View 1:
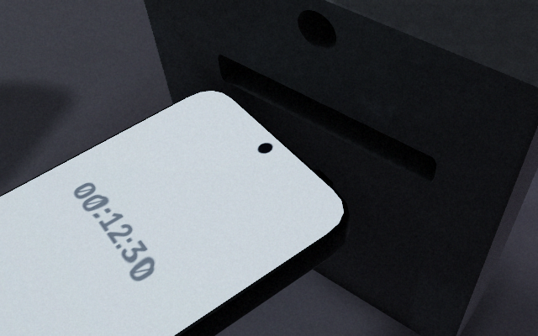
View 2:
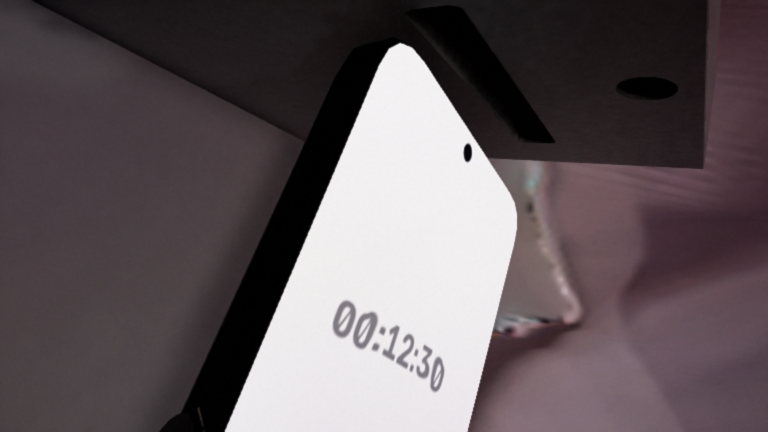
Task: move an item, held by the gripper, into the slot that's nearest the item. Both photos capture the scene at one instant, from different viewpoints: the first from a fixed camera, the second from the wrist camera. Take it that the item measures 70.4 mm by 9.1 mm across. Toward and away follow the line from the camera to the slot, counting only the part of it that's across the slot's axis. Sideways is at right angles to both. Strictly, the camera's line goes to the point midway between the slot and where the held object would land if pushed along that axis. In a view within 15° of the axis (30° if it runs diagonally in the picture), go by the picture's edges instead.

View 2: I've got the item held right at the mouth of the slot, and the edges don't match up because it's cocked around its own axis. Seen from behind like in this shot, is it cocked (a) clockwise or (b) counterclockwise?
b
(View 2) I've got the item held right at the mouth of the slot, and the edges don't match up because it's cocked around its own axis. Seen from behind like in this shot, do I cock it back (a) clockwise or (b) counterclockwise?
a
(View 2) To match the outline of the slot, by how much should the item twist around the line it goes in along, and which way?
Clockwise, 6°.
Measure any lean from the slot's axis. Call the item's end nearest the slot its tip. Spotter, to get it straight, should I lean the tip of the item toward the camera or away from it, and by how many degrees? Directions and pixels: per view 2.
Toward the camera, 17°
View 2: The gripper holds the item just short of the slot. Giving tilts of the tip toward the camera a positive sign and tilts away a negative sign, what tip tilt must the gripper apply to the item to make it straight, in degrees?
+17°
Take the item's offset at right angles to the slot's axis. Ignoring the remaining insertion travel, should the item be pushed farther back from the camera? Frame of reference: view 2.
Yes.
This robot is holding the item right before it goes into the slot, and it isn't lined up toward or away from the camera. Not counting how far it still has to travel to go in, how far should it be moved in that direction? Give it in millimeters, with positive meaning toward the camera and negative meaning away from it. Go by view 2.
-1.1 mm
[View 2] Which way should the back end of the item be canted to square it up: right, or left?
It should be canted right.
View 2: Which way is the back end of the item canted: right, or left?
It's canted left.
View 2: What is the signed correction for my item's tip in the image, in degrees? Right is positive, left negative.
-6°
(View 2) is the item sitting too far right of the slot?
no
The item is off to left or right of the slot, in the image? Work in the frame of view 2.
Left
